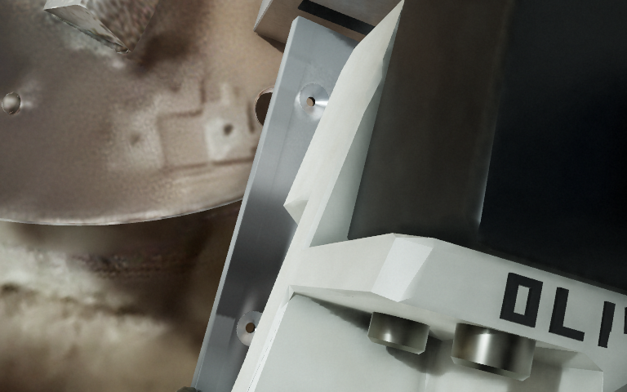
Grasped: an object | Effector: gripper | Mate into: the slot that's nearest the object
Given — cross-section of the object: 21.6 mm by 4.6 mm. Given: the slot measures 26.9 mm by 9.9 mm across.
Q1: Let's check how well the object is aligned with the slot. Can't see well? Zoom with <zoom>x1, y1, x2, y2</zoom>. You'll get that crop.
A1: <zoom>180, 0, 540, 360</zoom>
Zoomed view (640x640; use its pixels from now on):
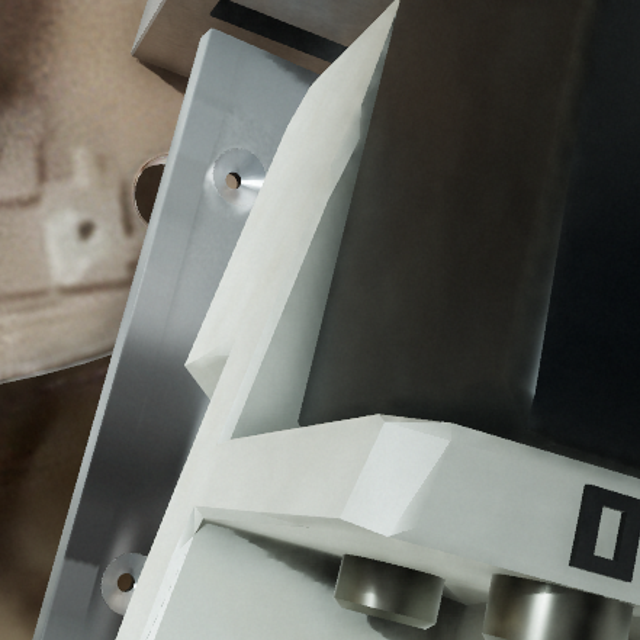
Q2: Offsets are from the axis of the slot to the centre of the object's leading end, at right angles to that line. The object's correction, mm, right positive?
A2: 3 mm
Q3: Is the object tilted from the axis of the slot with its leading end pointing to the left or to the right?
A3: left
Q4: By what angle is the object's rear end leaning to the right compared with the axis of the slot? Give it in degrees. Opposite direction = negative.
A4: 2
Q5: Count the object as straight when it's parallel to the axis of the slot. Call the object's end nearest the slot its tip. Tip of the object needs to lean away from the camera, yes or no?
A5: No
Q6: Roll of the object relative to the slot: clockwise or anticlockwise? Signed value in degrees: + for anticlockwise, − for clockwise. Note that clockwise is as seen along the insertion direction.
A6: -7
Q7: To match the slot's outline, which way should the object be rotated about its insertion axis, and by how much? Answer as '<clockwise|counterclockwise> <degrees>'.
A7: counterclockwise 7
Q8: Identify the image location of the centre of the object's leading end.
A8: (267, 57)
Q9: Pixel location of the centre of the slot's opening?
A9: (293, 37)
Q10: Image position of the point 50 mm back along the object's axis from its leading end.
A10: (186, 357)
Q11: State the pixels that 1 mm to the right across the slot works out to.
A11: 6.3
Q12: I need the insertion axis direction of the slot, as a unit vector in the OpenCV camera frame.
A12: [0.29, -0.95, 0.06]
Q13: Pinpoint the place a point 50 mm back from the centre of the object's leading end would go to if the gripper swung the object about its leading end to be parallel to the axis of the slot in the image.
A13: (173, 358)
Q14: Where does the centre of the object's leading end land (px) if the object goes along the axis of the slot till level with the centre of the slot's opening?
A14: (275, 31)
